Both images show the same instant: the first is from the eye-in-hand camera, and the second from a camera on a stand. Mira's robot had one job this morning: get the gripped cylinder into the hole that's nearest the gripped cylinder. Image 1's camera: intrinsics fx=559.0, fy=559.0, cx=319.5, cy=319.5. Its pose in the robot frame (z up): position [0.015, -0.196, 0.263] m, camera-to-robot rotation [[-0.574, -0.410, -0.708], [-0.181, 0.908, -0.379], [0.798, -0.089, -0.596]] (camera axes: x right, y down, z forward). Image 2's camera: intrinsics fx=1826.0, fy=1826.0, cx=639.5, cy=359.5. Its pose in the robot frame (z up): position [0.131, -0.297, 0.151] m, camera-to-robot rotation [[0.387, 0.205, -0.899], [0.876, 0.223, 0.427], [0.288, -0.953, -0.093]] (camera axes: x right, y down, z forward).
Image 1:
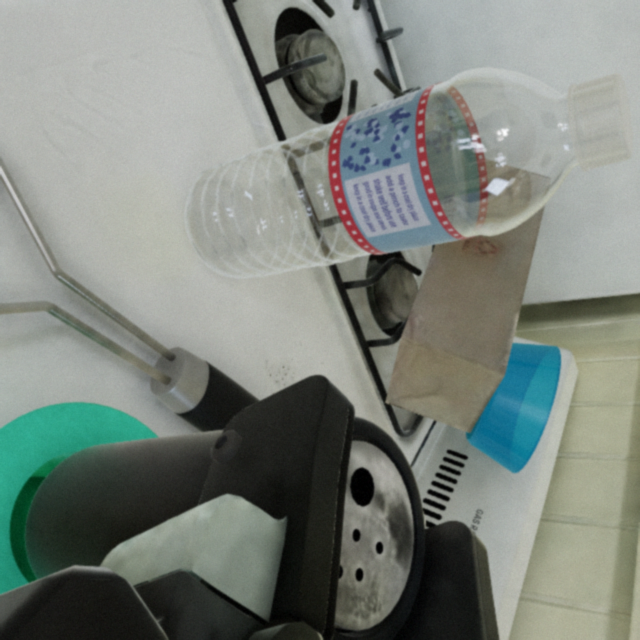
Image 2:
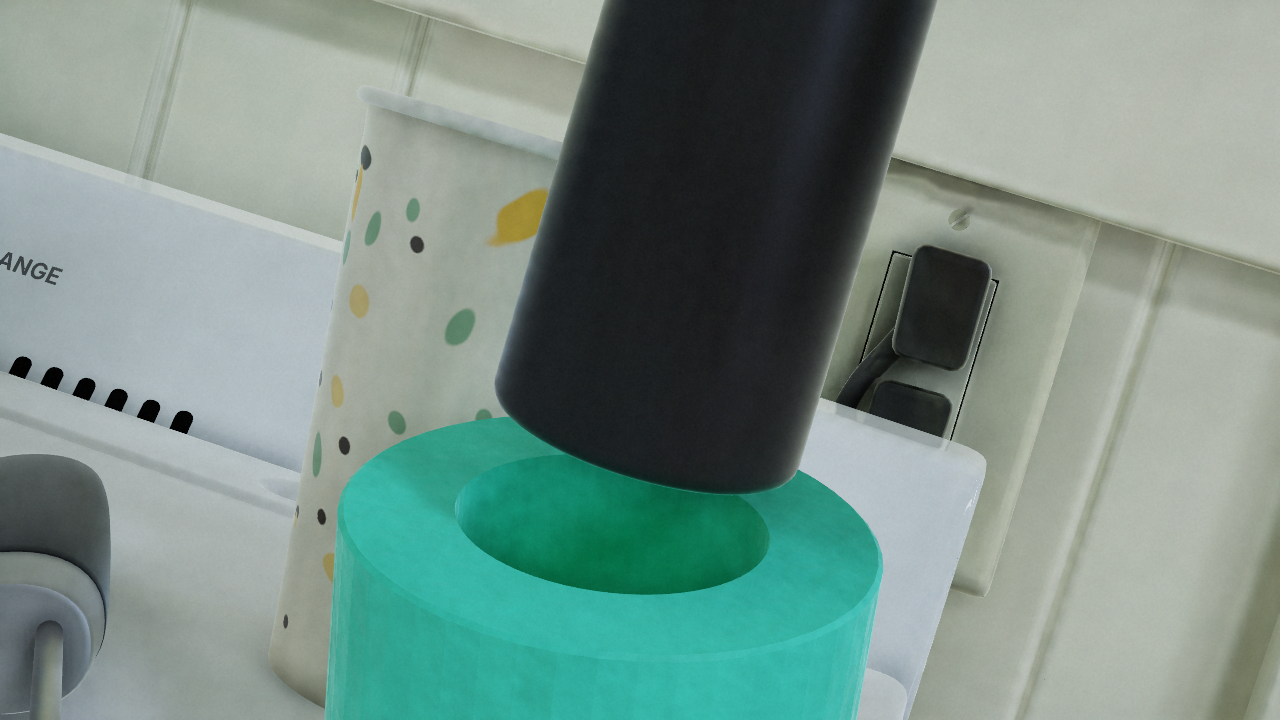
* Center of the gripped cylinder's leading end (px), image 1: [102, 521]
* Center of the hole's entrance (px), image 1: [87, 521]
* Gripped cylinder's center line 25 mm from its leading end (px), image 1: [149, 522]
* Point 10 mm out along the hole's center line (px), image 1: [104, 515]
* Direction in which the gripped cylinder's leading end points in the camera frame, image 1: [-0.72, 0.22, 0.66]
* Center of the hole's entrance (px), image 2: [613, 518]
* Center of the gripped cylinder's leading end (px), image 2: [643, 435]
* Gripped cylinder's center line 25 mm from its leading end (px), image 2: [696, 254]
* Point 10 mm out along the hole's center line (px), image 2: [621, 450]
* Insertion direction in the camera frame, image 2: [-0.11, 0.93, 0.35]
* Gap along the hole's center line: 12.7 mm
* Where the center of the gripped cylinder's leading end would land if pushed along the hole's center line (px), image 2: [632, 523]
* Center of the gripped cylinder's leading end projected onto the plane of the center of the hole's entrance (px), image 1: [80, 528]

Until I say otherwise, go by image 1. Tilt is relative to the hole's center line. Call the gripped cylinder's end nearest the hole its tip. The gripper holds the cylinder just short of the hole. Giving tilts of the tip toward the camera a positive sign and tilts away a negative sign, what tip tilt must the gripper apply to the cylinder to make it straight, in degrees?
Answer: +3.6°

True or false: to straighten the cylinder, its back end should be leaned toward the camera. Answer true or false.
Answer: false

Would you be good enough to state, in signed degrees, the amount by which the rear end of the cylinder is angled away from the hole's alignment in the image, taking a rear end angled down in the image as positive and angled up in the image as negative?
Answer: +9.6°

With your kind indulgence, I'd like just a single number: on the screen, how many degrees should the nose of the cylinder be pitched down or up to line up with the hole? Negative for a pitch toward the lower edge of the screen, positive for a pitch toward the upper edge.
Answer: -9.6°

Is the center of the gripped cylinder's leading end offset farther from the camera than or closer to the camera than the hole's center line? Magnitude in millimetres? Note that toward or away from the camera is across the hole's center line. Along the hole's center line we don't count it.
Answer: 2.4 mm closer

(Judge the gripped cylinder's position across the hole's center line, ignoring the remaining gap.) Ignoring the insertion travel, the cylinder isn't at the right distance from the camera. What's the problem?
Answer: It's too close to the camera.

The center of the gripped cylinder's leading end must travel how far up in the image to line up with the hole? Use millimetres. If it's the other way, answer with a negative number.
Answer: 1.2
